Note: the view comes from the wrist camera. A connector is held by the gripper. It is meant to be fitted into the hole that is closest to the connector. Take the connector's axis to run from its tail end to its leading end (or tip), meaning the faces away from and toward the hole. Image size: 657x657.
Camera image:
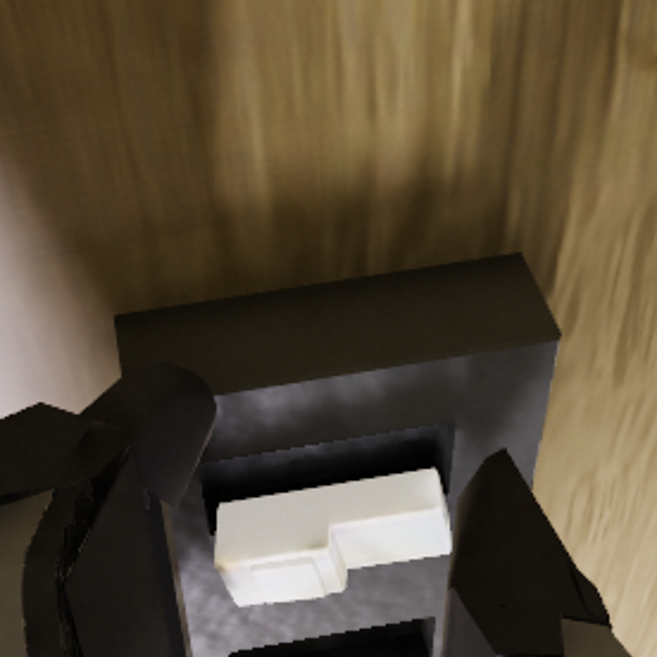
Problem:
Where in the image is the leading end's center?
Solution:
[333, 508]
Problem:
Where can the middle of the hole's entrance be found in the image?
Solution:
[329, 480]
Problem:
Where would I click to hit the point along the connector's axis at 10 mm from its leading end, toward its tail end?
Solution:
[334, 577]
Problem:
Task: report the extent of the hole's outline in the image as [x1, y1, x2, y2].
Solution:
[198, 421, 456, 536]
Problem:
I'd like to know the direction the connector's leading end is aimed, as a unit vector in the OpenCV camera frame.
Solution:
[0.01, -0.79, 0.61]
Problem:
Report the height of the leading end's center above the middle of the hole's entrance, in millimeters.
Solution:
3.7 mm
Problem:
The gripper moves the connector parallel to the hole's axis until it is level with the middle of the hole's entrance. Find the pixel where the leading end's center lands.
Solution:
[327, 484]
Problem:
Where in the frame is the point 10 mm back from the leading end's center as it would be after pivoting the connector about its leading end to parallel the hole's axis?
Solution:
[351, 575]
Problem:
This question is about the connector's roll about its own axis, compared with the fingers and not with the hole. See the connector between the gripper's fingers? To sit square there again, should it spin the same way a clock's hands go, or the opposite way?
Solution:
It should spin the same way as a clock's hands, by 12°.
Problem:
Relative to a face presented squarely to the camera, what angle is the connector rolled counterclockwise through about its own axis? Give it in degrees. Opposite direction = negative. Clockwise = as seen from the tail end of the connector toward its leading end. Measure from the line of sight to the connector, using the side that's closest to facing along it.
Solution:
13
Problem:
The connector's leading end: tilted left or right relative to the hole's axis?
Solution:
Right
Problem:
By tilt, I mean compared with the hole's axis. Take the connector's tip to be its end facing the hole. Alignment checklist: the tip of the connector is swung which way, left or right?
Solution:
right
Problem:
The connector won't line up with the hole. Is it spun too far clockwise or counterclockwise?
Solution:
It's spun 13° too far counterclockwise.
